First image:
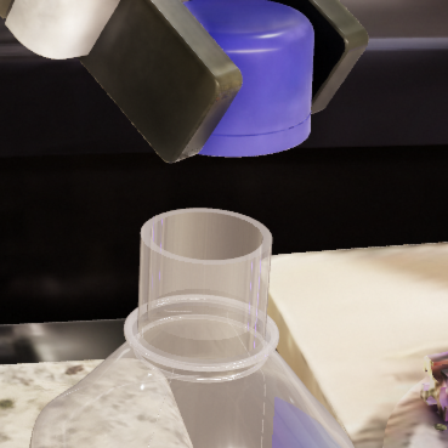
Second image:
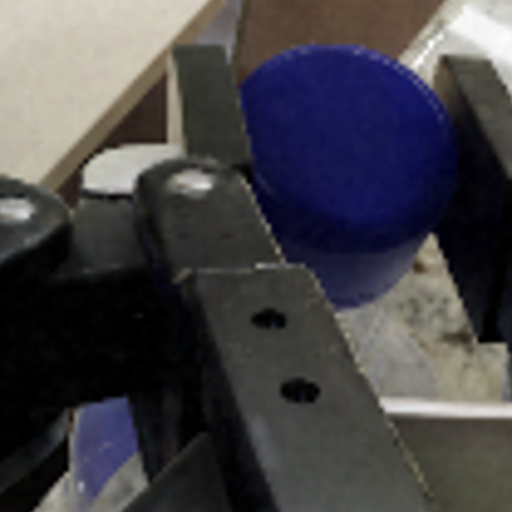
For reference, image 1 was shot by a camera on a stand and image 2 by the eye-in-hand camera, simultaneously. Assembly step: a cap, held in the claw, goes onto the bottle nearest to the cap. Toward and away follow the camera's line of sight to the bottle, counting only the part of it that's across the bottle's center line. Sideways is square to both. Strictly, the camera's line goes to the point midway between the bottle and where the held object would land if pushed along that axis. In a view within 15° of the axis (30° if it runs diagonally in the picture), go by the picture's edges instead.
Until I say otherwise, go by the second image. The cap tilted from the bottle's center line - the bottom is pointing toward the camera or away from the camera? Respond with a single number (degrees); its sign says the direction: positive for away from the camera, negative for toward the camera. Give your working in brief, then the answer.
If it were straight, the cap would be seen about 32° from end-on
It's seen about 29° from end-on
Its back end leans 32 - 29 = 3° toward the camera, so its bottom points away from the camera
Answer: 3
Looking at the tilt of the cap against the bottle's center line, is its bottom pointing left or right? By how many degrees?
left, 1°
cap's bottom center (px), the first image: (230, 130)
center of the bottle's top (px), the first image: (206, 235)
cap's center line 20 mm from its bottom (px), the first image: (231, 26)
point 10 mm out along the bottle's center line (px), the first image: (209, 187)
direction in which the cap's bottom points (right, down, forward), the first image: [-0.02, 0.91, 0.41]
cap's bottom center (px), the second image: (314, 212)
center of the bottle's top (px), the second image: (314, 291)
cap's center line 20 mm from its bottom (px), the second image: (342, 140)
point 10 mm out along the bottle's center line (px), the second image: (326, 260)
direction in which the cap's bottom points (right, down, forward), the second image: [-0.05, 0.51, 0.86]
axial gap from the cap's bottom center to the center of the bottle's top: 21.1 mm
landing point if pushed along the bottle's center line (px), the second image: (291, 283)
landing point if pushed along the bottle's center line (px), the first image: (223, 232)
